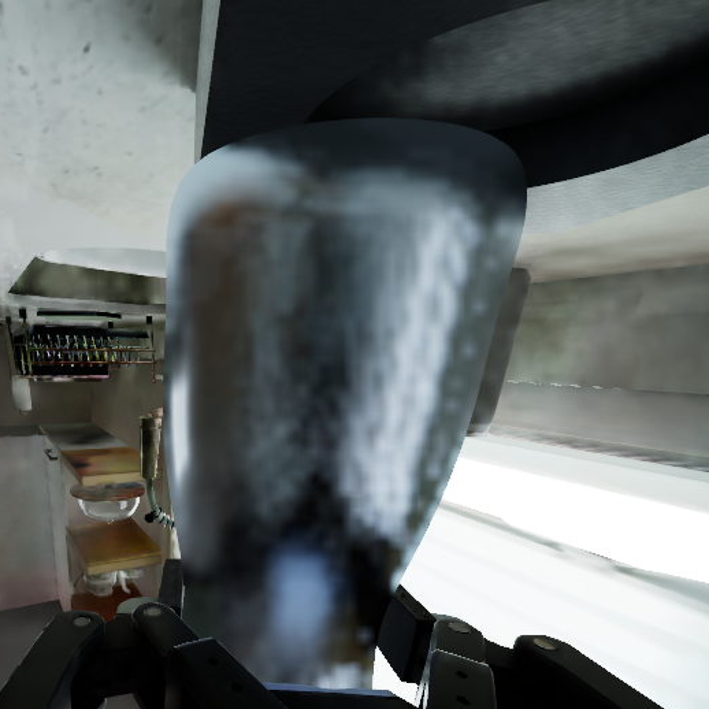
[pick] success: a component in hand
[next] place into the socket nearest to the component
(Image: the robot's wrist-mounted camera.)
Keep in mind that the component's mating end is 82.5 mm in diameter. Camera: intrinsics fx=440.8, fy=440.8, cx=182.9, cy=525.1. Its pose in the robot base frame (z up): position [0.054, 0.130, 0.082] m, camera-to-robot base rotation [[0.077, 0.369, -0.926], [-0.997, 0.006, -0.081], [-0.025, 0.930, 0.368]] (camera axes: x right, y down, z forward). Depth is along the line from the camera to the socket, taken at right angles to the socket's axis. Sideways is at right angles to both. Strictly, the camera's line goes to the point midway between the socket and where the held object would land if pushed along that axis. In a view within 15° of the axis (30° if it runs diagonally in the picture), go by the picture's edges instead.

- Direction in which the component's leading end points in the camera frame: [0.03, -0.92, -0.39]
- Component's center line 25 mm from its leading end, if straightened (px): (321, 298)
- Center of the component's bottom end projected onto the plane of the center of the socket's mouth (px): (338, 157)
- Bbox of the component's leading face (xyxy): [183, 111, 521, 221]
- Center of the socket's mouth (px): (496, 134)

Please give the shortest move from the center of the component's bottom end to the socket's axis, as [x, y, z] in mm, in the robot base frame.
[16.2, -27.7, 0.0]
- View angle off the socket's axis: 71.8°

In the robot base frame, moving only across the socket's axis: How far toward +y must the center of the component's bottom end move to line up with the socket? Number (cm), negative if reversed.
-2.77
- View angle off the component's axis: 75.4°

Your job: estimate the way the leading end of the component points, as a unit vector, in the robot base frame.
[0.03, -0.01, -1.00]

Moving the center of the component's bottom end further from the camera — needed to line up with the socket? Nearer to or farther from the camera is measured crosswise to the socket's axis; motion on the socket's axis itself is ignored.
No

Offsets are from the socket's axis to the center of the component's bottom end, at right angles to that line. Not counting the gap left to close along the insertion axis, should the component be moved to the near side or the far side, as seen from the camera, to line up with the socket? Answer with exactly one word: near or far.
near
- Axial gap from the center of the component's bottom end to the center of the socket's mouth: 0.51 cm

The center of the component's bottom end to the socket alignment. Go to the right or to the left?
Right

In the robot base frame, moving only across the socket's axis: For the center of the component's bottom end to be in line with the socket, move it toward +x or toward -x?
+x

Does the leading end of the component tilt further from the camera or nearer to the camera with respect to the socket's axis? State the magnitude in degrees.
1.3° nearer

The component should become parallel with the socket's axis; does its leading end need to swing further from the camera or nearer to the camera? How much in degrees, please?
1.3° further

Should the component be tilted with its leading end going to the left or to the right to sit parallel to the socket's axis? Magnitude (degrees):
1.0° left
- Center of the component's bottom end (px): (335, 183)
